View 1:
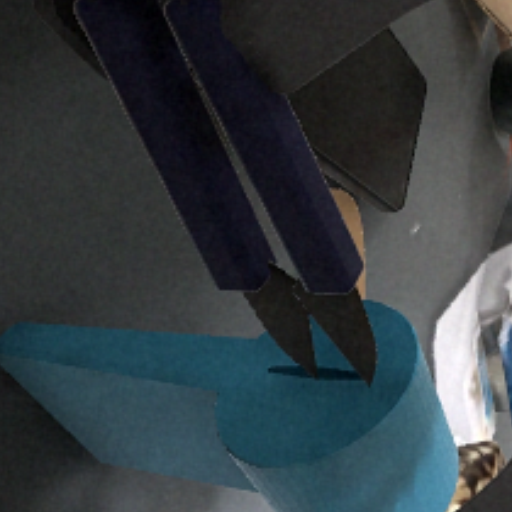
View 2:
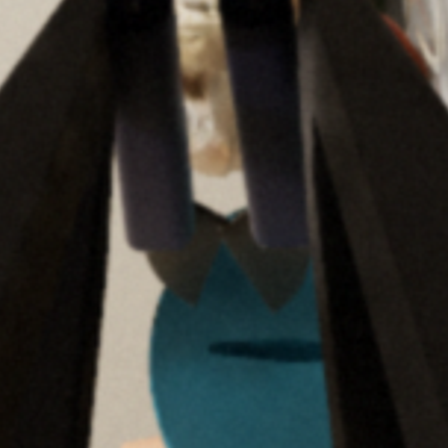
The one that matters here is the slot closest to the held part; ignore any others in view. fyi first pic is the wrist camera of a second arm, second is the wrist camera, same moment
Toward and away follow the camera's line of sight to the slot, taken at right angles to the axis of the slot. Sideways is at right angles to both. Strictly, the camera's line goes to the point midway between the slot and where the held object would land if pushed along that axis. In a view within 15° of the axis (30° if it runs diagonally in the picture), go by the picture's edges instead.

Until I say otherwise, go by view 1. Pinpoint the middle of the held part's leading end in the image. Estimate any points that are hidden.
[344, 383]
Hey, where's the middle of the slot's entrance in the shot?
[320, 373]
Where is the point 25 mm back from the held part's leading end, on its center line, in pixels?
[306, 305]
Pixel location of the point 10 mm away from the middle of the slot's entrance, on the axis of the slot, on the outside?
[305, 344]
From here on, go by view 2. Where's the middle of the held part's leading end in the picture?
[234, 310]
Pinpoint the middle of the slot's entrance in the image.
[289, 350]
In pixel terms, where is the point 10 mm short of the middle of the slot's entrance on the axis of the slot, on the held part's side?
[289, 325]
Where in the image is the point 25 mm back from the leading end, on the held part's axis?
[226, 242]
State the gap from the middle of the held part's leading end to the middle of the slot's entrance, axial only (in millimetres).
3.0
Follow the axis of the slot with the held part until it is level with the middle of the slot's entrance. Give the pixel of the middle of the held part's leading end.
[234, 318]
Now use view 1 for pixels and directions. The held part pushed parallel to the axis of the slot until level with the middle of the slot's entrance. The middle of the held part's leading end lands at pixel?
[348, 391]
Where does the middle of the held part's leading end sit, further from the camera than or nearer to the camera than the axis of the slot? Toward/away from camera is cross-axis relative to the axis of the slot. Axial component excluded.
nearer
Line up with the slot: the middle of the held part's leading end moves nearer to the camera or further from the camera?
further
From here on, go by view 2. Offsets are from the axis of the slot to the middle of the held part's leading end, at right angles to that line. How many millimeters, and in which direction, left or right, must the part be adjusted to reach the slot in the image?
7.5 mm, right
